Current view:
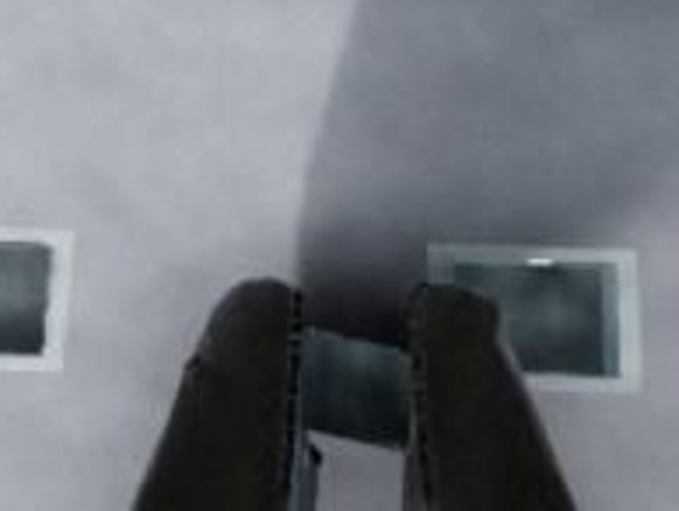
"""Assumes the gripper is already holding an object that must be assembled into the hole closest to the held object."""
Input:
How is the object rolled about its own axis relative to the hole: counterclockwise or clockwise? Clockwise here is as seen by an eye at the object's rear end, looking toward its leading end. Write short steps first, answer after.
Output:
Across its leading end, its midline runs from (273, 369) to (425, 405)
Matched to the hole, that would run from (271, 384) to (427, 390)
So it's rolled about 10° clockwise
Answer: clockwise
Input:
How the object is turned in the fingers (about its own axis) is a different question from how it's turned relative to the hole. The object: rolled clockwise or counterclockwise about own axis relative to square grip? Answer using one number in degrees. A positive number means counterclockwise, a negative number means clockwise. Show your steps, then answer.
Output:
Across its leading end, its midline runs from (273, 369) to (425, 405)
Square in the fingers, that would run from (271, 385) to (427, 389)
So it's rolled about 11° clockwise
Answer: -11
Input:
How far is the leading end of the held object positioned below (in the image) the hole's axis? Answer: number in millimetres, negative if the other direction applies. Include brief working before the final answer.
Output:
Leading end at (349, 387), hole at (533, 317)
Gap along the axis ≈ 0.4 mm
Pushed straight in, it lands at (349, 386)
Its miss has a component of 69.6 px down in the image
Scale that way ≈ 16.31 px/mm
Offset = 69.6 / 16.31 = 4.3 mm
Answer: 4.3
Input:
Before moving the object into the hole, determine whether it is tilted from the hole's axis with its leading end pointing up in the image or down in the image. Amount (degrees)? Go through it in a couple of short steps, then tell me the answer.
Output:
Leading end at (349, 387)
10 mm back along its center line: (351, 394)
If it were straight, that would be at (350, 395)
The difference has a component of 0.8 px up in the image
At about 18.29 px/mm, that's 0.8 / 18.29 = 0.0 mm
Its rear end leans asin(0.0 / 10) = 0° that way
Answer: 0°
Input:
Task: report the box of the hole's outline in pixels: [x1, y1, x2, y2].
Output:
[446, 257, 620, 379]
